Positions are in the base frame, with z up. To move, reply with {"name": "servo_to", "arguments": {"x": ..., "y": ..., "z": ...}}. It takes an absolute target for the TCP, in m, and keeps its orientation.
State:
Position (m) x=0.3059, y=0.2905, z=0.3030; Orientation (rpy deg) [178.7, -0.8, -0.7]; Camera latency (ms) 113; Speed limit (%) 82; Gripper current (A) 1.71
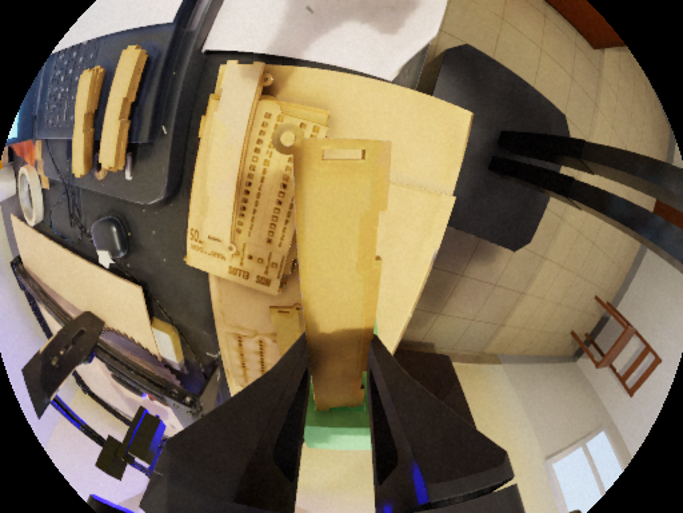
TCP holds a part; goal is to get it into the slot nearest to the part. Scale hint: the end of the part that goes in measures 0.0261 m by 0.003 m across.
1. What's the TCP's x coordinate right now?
0.3059

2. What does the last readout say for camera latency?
113 ms

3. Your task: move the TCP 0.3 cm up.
{"name": "servo_to", "arguments": {"x": 0.3059, "y": 0.2905, "z": 0.3060}}
